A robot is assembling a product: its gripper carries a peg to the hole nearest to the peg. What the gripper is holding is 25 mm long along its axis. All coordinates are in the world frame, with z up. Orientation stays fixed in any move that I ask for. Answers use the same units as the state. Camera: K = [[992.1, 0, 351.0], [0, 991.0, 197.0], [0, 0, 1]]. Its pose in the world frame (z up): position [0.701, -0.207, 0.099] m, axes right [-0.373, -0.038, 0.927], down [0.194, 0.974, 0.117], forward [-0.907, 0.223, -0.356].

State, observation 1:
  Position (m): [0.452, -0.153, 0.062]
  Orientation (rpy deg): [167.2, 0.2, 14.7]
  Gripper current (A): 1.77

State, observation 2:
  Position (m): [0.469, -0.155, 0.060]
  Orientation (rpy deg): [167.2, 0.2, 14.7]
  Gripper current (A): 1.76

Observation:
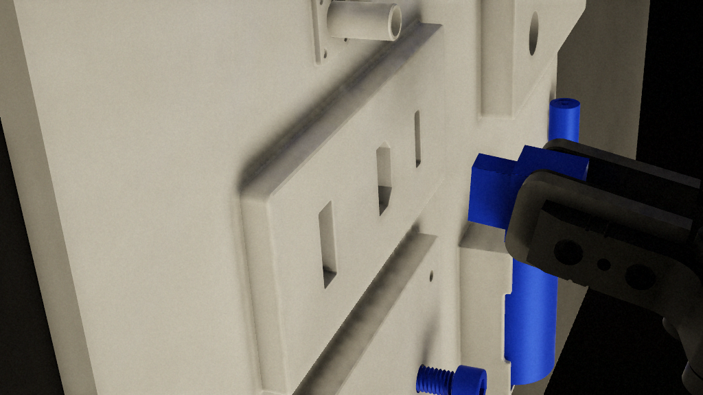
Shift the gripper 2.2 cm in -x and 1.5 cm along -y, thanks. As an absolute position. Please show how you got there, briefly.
Now at [0.469, -0.155, 0.060]
Move by [-0.022, -0.015, 0.000]
x: 0.469 - 0.022 = 0.447
y: -0.155 - 0.015 = -0.170
z: 0.060 + 0.000 = 0.060
Answer: [0.447, -0.170, 0.060]

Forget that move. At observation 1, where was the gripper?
[0.452, -0.153, 0.062]

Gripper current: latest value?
1.76 A
